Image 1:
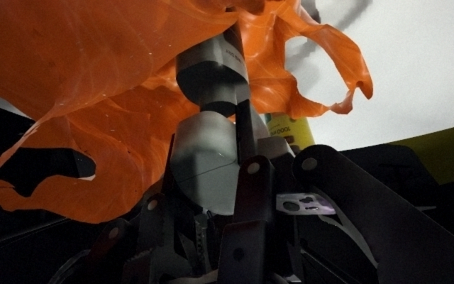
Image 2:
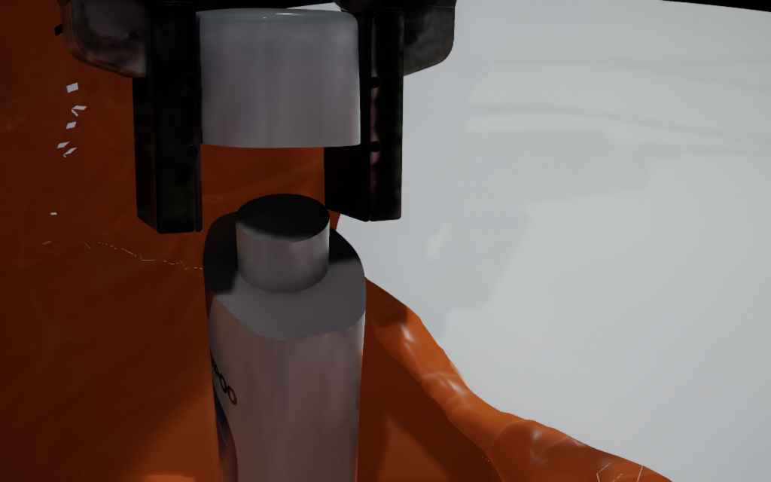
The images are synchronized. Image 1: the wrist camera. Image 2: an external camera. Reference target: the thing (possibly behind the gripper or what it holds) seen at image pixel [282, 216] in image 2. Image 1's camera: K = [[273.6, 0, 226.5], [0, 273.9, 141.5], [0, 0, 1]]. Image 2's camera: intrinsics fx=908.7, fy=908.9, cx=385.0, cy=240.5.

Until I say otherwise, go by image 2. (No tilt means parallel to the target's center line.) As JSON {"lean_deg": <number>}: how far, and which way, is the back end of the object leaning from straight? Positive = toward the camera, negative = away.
{"lean_deg": -24}

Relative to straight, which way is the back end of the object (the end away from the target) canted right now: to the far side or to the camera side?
Far side

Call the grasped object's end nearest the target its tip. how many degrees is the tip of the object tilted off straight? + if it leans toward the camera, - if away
+24°

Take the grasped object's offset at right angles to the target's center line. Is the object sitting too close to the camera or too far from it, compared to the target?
Too close

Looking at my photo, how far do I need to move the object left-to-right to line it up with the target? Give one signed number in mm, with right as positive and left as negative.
+2.7 mm

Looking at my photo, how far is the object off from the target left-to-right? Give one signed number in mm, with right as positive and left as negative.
-2.7 mm

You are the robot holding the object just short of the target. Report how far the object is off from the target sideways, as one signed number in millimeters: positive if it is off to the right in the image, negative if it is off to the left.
-2.7 mm
